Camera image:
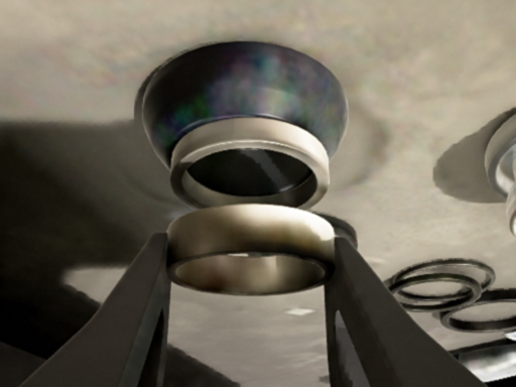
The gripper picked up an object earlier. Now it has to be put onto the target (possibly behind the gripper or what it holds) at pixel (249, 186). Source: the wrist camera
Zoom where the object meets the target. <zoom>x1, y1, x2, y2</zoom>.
<zoom>160, 60, 430, 330</zoom>
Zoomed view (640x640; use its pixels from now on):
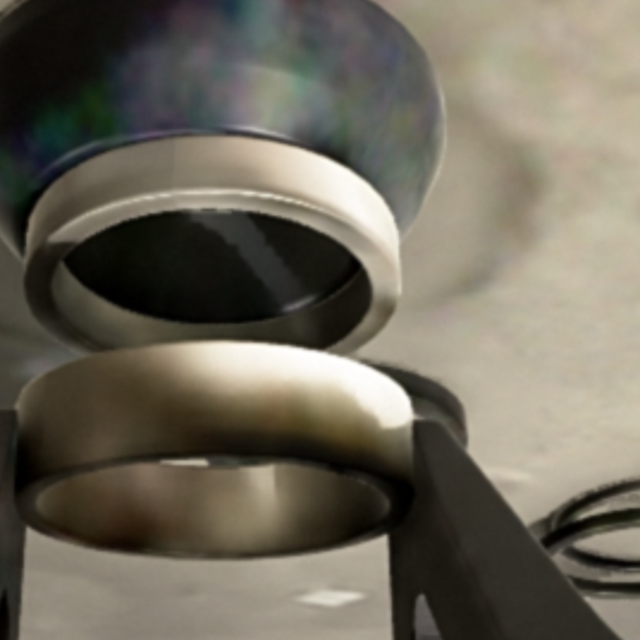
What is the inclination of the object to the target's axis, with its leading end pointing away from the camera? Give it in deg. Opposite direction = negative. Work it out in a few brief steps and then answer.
Leading end at [213, 413]
10 mm back along its center line: [213, 525]
If it were straight, that would be at [212, 520]
The difference has a component of 5.6 px away from the camera
At about 4.54 px/mm, that's 5.6 / 4.54 = 1.2 mm
Its rear end leans asin(1.2 / 10) = 7° that way, so its leading end points towards the camera
Answer: -7
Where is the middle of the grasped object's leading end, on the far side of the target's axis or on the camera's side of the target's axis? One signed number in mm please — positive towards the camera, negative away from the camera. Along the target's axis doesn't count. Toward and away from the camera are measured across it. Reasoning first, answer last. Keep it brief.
Leading end at [213, 413], target at [211, 299]
Gap along the axis ≈ 13.2 mm
Pushed straight on, it lands at [215, 284]
Its miss has a component of 15.7 px towards the camera
Scale that way ≈ 5.61 px/mm
Offset = 15.7 / 5.61 = 2.8 mm
Answer: 2.8
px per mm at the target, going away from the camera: 5.5
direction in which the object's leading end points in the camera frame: [0.00, -0.92, 0.39]
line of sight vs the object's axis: 71°
